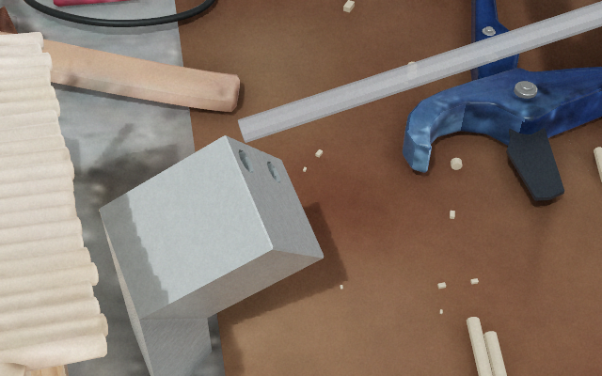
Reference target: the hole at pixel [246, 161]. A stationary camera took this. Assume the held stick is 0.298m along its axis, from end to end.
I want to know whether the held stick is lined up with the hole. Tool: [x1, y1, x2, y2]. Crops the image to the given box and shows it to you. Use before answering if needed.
[180, 40, 340, 200]
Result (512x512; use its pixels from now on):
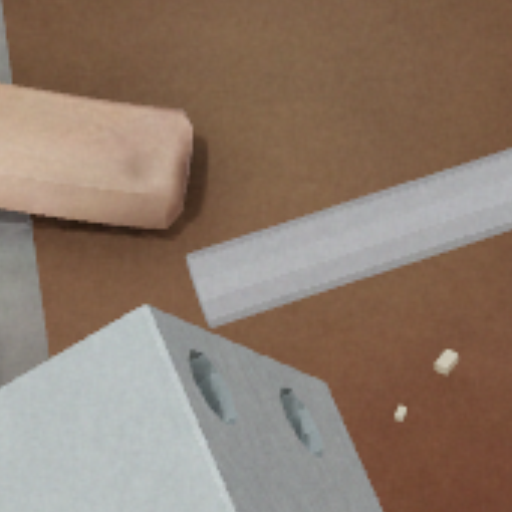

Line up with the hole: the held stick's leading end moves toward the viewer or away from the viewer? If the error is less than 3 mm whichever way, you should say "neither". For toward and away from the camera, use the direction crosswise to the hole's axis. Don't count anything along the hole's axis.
toward

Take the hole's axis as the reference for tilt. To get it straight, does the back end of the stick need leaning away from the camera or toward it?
Toward the camera

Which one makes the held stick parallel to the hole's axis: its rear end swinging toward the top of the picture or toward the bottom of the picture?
up

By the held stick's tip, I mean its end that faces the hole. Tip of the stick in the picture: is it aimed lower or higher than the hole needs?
higher
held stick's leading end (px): x=197, y=291
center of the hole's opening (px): x=212, y=387
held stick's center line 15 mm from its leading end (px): x=350, y=241
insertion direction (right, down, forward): [-0.85, 0.46, 0.26]
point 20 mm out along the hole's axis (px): x=399, y=281
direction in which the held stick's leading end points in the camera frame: [-0.95, 0.31, -0.02]
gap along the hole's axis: 1.3 mm
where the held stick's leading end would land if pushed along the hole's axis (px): x=186, y=298
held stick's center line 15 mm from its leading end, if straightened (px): x=332, y=213
